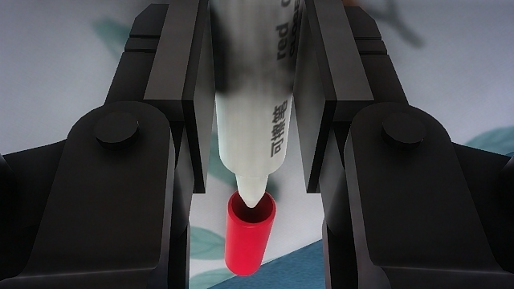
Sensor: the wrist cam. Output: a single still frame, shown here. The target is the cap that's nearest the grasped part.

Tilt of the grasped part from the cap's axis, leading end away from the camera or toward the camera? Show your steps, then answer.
If it were straight, the grasped part would be seen about 34° from end-on
It's seen about 32° from end-on
Its back end leans 34 - 32 = 2° toward the camera, so its leading end points away from the camera
Final answer: Away
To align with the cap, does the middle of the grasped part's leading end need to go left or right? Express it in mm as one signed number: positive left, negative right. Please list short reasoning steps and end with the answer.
Leading end at (251, 203), cap at (252, 205)
Gap along the axis ≈ 0.7 mm
Pushed straight in, it lands at (251, 205)
Its miss has a component of 1.2 px left
Scale that way ≈ 3.16 px/mm
Offset = 1.2 / 3.16 = 0.4 mm
Final answer: -0.4
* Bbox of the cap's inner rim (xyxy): [231, 188, 272, 223]
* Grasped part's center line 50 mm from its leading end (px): (254, 82)
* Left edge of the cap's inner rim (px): (231, 201)
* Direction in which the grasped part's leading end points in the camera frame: [-0.02, 0.65, 0.76]
